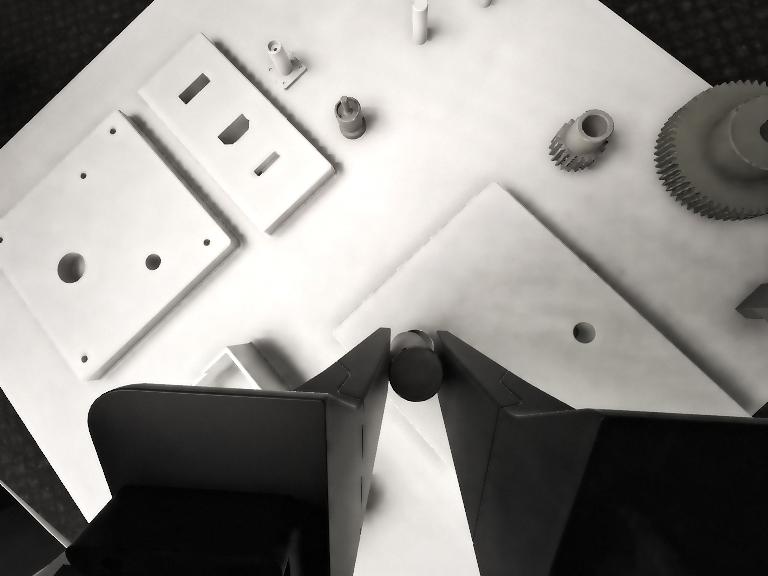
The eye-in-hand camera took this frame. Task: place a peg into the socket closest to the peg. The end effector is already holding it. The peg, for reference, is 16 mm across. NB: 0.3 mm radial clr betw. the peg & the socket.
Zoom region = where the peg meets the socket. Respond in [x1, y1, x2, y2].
[360, 320, 460, 420]
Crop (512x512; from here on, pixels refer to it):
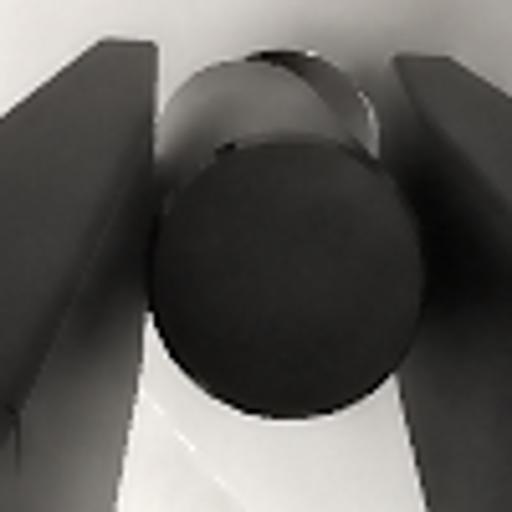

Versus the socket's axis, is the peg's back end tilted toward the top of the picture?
No

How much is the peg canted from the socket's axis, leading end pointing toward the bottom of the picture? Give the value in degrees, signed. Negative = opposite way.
-2.3

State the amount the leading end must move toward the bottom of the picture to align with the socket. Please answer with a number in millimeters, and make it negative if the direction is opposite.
0

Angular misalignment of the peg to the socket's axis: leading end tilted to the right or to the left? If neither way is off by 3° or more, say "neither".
Left

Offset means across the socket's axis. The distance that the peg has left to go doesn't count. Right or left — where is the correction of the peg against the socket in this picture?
Right
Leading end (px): [244, 151]
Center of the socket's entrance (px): [283, 145]
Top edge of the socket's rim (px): [282, 49]
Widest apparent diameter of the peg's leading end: 186 px
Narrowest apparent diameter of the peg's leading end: 183 px
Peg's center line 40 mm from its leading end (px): [275, 243]
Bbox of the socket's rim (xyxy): [189, 50, 379, 241]
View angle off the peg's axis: 8.5°
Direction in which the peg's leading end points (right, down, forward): [0.03, 0.06, 1.00]
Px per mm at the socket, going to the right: 11.3
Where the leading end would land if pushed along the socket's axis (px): [245, 147]
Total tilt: 5.0°
